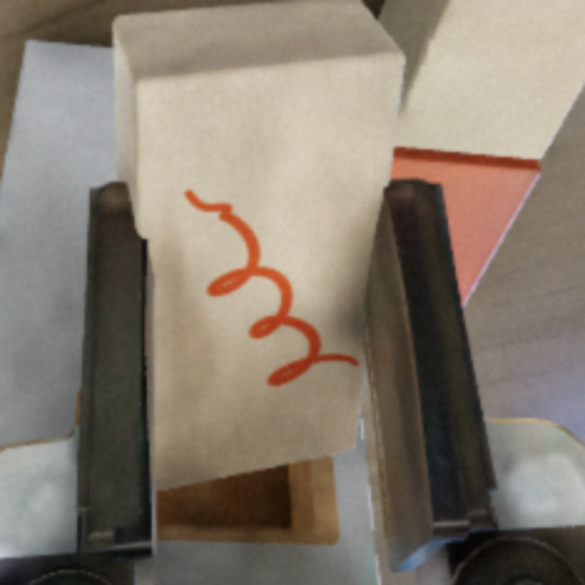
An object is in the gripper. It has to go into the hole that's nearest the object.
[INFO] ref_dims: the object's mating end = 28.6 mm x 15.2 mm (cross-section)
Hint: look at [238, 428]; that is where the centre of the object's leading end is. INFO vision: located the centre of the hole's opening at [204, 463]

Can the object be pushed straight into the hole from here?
No. Tilt the object's rear end 11° to the right and 13° toward the viewer, pivoting on its leading end. Turn it 12° clockwise, as seen from its rear end. Shift the object 3.0 mm to the left. Then slide it straight in.

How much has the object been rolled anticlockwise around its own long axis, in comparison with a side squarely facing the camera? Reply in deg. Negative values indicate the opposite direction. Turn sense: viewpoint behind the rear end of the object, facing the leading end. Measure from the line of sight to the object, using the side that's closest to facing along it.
17

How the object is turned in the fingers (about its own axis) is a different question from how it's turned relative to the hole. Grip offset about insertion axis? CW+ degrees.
-11°

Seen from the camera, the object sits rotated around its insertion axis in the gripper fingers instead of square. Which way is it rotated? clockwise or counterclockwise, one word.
counterclockwise
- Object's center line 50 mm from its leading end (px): [252, 114]
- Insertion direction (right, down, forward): [-0.16, 0.70, 0.69]
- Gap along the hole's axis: 12.9 mm
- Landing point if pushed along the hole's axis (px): [224, 469]
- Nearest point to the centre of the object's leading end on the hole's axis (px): [217, 422]
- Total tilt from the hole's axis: 17°
